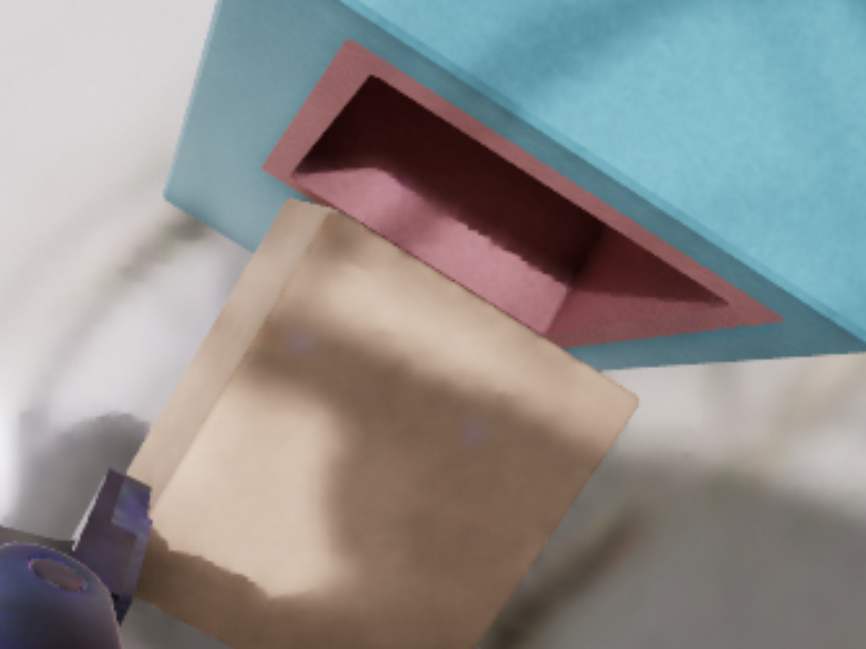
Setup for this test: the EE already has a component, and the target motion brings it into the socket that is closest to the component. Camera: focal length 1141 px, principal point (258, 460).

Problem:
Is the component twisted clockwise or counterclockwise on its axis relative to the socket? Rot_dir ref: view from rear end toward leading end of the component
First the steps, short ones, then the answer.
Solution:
Across its leading end, its midline runs from (307, 199) to (572, 364)
Matched to the socket, that would run from (306, 199) to (575, 365)
So it's rolled about 3° clockwise
Answer: clockwise
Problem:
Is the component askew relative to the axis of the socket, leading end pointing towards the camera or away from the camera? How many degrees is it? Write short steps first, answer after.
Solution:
If it were straight, the component would be seen about 77° from end-on
It's seen about 88° from end-on
Its rear end leans 88 - 77 = 11° away from the camera, so its leading end points towards the camera
Answer: 11° towards
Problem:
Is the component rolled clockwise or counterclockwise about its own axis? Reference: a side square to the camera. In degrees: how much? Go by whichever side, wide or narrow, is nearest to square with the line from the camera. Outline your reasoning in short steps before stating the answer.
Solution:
Across its leading end, its midline runs from (307, 199) to (572, 364)
Square to the camera, that would run from (306, 201) to (582, 368)
So it's rolled about 14° clockwise
Answer: 14° clockwise
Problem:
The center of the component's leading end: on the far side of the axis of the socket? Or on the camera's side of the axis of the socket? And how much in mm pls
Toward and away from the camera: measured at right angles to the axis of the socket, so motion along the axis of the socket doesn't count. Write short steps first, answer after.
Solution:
Leading end at (443, 284), socket at (475, 230)
Gap along the axis ≈ 5.0 mm
Pushed straight in, it lands at (462, 250)
Its miss has a component of 23.8 px away from the camera
Scale that way ≈ 2.26 px/mm
Offset = 23.8 / 2.26 = 10.5 mm
Answer: 10.5 mm to the far side
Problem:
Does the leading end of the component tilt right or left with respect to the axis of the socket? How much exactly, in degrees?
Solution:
2° right
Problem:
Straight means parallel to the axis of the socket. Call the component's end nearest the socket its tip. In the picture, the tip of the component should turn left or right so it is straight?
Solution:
left
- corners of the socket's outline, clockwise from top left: (371, 72), (732, 304), (543, 334), (288, 176)
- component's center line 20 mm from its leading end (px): (361, 415)
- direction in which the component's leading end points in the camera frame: [0.51, -0.84, -0.18]
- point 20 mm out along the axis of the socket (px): (392, 374)
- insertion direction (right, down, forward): [0.50, -0.87, 0.02]
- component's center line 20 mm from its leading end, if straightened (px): (366, 418)
